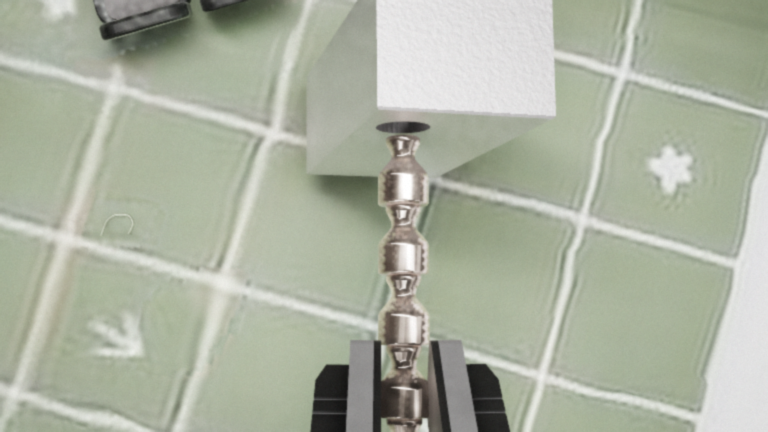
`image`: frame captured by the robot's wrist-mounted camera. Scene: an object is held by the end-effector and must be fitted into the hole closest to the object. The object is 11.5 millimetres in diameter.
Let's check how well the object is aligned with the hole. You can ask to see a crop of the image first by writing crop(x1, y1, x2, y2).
crop(270, 60, 510, 300)
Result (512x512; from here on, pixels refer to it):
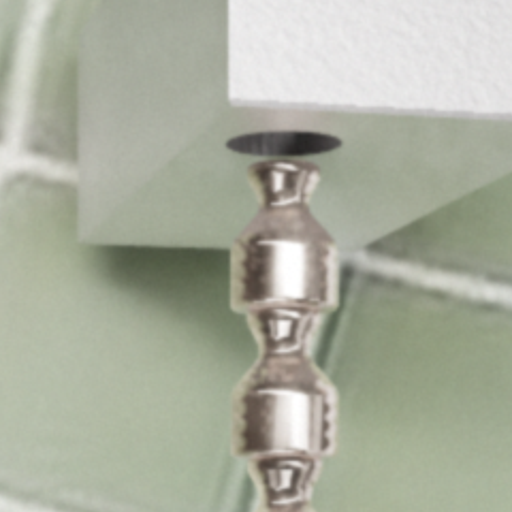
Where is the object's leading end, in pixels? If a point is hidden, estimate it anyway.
x=283, y=166
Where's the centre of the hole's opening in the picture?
x=283, y=144
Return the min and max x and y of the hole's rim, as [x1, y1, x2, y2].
[225, 131, 341, 156]
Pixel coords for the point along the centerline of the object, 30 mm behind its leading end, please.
x=284, y=442
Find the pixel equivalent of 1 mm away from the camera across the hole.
2.0
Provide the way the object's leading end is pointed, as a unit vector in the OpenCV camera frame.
[0.00, -0.99, 0.13]
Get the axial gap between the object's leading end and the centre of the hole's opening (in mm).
1.4 mm
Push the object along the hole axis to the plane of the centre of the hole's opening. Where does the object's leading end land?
x=283, y=153
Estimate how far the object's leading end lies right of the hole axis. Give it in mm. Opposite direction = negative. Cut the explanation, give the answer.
0.0
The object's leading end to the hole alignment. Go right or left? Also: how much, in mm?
0.0 mm
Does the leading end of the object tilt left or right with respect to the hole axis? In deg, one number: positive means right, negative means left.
+0.4
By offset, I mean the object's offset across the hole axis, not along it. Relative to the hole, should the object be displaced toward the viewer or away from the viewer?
Toward the viewer
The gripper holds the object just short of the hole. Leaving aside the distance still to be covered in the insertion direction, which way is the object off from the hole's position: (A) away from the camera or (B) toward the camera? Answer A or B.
A
